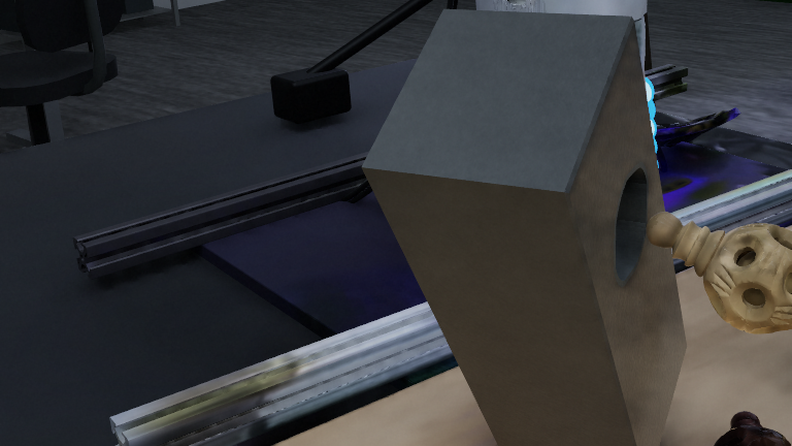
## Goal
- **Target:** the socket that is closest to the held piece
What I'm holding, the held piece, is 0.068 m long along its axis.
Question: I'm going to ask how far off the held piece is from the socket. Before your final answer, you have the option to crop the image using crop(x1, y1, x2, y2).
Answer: crop(522, 120, 792, 390)
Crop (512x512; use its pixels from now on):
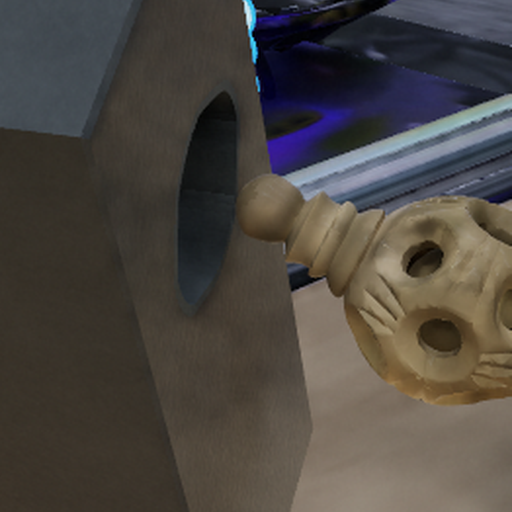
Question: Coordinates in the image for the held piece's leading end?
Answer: x=240, y=194
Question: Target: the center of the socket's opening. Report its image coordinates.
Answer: x=208, y=197
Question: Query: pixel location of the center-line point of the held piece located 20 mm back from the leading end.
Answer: x=409, y=277
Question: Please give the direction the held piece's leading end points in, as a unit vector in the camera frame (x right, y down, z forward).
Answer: [-0.85, -0.45, 0.28]
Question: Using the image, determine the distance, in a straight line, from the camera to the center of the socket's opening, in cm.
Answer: 21.9 cm
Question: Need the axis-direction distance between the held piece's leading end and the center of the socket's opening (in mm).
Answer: 3
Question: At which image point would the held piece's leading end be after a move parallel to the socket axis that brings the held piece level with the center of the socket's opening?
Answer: x=214, y=190
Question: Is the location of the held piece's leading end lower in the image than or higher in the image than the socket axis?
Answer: higher
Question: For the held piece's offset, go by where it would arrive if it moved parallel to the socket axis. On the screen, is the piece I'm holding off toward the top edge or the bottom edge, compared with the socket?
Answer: top
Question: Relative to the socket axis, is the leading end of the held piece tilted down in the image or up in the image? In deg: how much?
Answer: 19 degrees up
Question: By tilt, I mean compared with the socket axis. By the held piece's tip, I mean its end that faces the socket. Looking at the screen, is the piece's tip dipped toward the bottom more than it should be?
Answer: No
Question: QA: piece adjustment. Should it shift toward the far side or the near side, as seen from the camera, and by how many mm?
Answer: Near side, 2 mm
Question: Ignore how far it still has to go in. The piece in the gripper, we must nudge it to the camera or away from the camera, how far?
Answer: To the camera, 2 mm.
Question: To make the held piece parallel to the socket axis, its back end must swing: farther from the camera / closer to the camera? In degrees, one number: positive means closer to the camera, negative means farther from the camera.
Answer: 10
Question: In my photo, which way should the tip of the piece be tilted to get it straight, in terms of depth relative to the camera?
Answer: Away from the camera
